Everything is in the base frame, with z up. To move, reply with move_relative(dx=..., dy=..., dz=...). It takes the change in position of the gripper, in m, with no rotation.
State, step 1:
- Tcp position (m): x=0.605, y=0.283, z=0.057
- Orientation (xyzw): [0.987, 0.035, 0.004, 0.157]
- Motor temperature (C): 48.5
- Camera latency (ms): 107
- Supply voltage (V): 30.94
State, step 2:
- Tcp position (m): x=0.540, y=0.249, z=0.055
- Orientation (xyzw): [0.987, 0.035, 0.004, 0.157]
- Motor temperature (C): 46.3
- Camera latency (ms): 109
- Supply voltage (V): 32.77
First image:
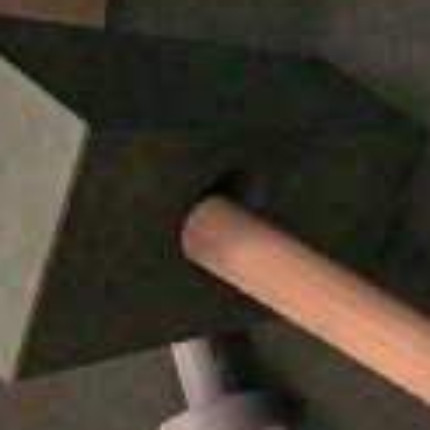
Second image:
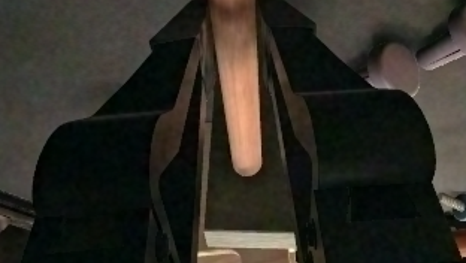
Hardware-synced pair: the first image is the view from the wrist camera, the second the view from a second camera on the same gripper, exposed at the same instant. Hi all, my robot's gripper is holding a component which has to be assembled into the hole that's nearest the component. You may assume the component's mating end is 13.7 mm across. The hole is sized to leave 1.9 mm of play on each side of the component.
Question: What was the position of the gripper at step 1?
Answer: x=0.605, y=0.283, z=0.057
